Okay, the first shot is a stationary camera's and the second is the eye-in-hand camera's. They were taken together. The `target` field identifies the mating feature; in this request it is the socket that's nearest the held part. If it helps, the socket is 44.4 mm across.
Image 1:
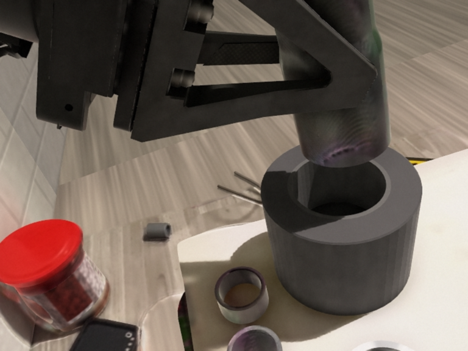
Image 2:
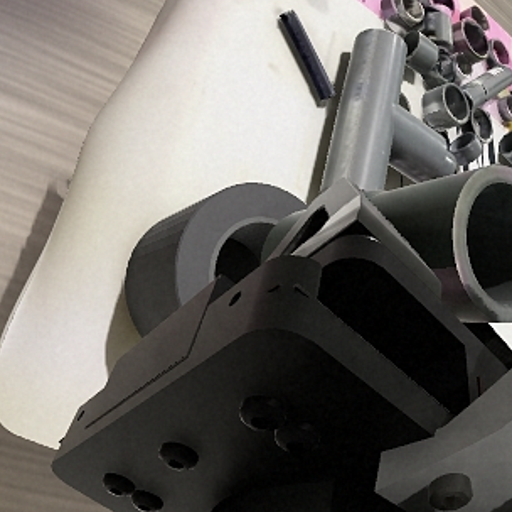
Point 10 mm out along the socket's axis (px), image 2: (280, 275)

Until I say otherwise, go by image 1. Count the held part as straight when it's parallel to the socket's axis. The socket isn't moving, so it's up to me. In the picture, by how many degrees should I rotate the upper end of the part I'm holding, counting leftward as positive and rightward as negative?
-7°

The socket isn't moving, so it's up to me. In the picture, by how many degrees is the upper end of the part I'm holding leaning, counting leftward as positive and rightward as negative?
7°
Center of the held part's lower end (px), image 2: (310, 264)
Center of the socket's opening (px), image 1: (337, 182)
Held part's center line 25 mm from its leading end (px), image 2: (350, 260)
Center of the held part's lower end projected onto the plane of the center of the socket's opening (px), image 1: (344, 182)
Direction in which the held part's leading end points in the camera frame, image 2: [-0.44, 0.05, 0.90]
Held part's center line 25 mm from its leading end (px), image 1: (335, 91)

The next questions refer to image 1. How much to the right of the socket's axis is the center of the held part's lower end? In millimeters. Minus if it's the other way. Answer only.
3
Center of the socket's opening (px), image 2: (265, 278)
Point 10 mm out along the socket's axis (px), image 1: (337, 167)

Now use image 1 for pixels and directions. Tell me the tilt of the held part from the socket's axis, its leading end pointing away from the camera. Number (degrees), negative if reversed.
-2

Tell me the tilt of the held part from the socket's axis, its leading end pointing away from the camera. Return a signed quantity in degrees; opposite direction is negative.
-2
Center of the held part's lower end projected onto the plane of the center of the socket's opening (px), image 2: (271, 272)
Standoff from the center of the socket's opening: 25 mm
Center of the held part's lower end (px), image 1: (344, 140)

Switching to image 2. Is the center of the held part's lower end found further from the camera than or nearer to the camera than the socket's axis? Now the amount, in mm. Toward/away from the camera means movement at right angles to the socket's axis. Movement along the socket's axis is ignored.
Further, 3 mm

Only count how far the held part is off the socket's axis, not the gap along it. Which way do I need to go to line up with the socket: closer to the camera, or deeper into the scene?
Closer to the camera.

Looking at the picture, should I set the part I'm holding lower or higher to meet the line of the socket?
lower
